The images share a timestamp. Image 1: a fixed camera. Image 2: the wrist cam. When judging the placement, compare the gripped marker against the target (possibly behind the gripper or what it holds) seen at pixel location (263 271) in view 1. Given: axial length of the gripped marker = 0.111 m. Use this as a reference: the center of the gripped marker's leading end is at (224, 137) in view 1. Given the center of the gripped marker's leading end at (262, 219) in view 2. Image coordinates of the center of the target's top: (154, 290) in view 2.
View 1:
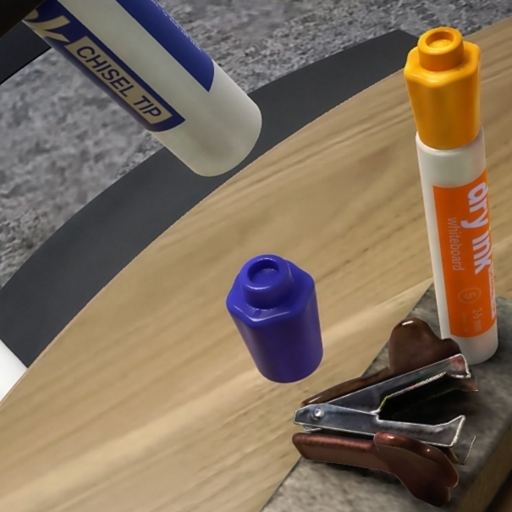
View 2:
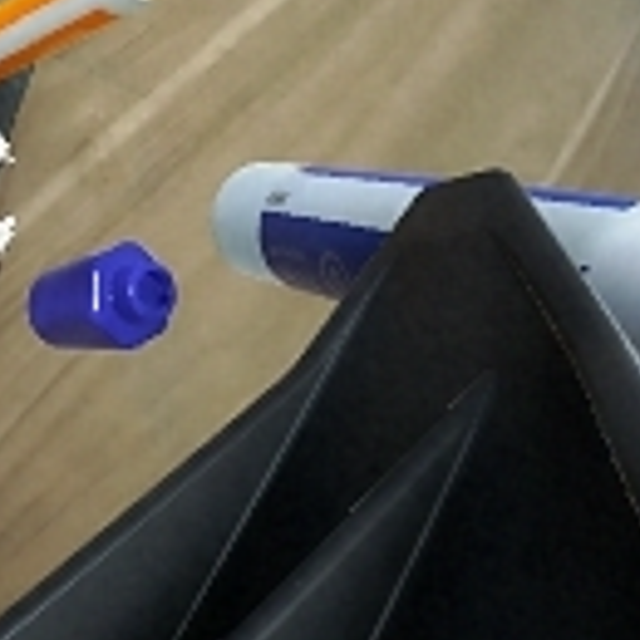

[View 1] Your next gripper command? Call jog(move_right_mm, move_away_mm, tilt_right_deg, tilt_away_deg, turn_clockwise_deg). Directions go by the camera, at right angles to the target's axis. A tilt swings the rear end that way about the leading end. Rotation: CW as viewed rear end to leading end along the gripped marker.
jog(-0.3, -7.7, 22, 7, 0)
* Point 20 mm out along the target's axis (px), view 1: (242, 202)
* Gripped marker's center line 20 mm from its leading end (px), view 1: (162, 78)
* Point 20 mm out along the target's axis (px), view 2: (232, 275)
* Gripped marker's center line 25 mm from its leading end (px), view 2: (347, 235)
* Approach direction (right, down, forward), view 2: [-0.66, 0.08, 0.75]
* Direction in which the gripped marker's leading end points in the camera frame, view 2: [-0.40, -0.18, 0.90]
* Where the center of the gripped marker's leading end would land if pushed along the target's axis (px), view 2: (138, 249)
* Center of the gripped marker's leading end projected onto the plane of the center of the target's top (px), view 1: (257, 246)
